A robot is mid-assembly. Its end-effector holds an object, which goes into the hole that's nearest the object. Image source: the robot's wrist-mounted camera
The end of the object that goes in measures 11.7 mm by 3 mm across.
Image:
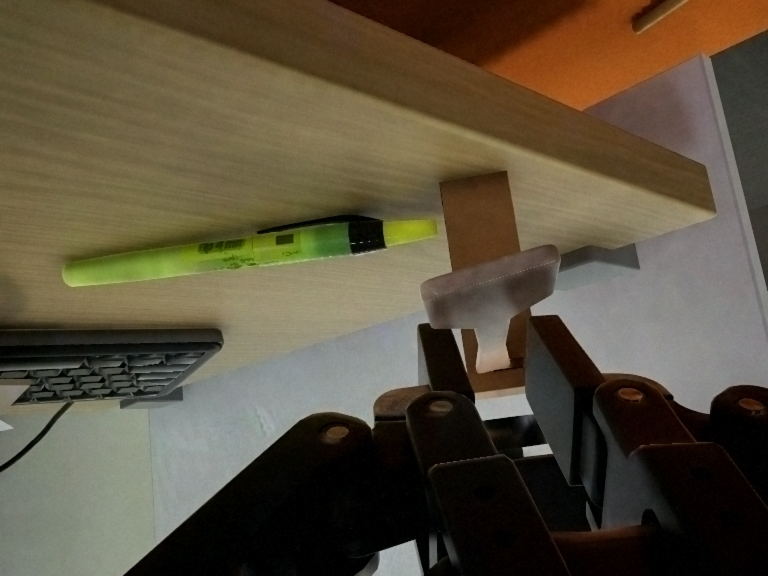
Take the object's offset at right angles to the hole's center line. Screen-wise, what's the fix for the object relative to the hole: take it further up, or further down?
Take it further up on the screen.
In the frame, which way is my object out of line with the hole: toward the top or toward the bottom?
bottom
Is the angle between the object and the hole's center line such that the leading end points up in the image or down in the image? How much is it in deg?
0°
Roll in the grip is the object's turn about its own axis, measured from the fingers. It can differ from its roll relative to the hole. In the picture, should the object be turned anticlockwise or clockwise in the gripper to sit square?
clockwise
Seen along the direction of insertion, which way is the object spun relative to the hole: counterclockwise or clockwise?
It's spun counterclockwise.
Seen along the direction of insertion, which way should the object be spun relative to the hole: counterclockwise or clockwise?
It should be spun clockwise.
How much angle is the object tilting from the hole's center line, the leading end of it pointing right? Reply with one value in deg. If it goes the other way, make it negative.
-1
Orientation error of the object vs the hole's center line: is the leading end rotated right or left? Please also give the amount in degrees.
Left, 1°
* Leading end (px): [492, 365]
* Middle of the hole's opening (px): [507, 364]
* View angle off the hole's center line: 6°
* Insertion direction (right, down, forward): [0.17, 0.20, 0.96]
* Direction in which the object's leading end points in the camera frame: [0.15, 0.20, 0.97]
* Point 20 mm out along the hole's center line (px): [507, 357]
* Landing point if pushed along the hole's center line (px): [493, 366]
